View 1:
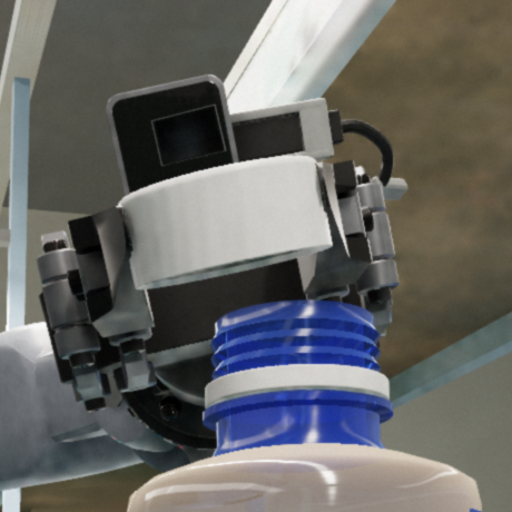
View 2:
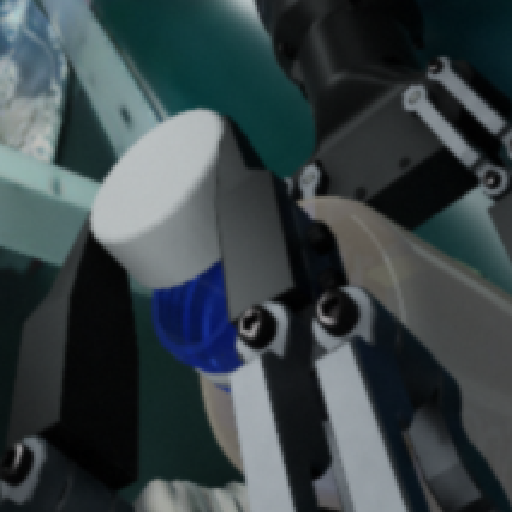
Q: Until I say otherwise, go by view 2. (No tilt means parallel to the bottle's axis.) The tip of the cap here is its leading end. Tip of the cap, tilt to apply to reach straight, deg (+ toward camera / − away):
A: -5°
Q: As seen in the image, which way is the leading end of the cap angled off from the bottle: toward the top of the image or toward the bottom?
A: bottom
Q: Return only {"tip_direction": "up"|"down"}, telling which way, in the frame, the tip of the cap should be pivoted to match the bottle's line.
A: {"tip_direction": "up"}
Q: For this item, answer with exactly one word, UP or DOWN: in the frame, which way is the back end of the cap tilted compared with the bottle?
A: UP
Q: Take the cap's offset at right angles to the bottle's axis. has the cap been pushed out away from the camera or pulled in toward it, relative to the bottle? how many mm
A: pulled in toward the camera, 3 mm
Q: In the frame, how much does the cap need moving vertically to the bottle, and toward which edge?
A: 13 mm, toward the bottom edge
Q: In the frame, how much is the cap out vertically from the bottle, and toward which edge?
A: 13 mm, toward the top edge
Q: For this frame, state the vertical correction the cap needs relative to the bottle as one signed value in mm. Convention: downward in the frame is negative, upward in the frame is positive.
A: -13 mm
